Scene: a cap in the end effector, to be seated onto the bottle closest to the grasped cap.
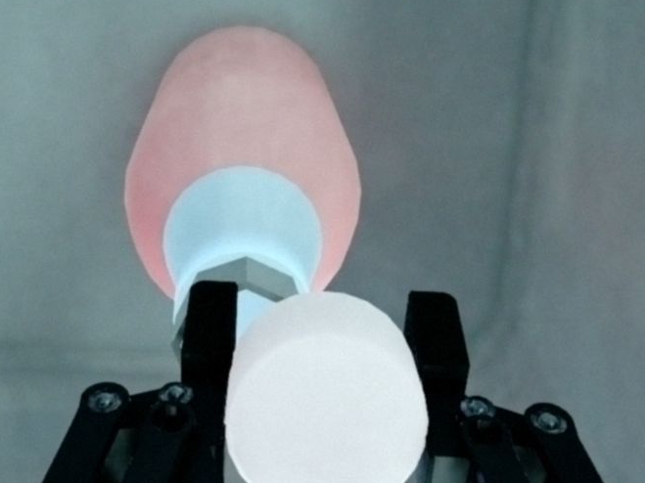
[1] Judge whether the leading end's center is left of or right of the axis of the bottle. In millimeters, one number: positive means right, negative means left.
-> 12.9
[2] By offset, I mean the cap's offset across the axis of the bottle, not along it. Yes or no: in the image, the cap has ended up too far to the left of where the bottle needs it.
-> No
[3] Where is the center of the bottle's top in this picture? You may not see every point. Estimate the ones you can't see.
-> (242, 348)
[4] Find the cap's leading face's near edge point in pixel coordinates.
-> (315, 291)
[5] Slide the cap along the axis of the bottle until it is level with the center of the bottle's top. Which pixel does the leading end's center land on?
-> (315, 340)
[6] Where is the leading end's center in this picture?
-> (322, 379)
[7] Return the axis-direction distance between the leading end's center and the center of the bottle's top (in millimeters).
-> 15.0
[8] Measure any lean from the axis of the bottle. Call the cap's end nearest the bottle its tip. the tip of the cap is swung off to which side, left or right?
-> right
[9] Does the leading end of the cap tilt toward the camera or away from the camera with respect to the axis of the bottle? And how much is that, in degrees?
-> 1° away
